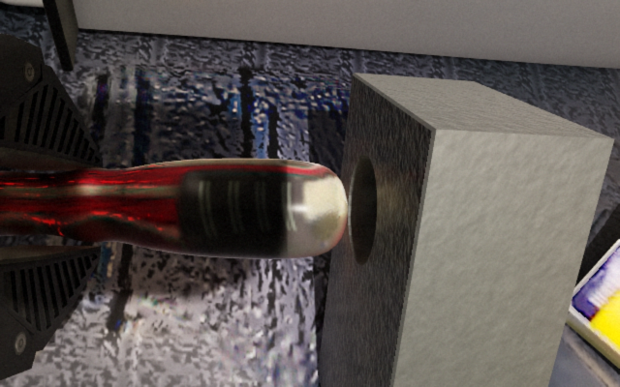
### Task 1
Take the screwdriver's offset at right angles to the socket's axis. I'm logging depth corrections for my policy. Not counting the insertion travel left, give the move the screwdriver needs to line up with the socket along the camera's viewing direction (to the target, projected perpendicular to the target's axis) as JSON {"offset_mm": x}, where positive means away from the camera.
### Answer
{"offset_mm": -13}
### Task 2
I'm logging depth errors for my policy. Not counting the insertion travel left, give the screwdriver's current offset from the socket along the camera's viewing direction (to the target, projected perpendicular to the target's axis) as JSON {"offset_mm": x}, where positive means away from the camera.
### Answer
{"offset_mm": 13}
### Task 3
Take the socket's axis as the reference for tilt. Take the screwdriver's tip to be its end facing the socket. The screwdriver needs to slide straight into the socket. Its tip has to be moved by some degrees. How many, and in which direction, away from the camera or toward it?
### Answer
13 degrees, away from the camera.
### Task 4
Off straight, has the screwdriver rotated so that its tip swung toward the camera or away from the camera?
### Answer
Toward the camera
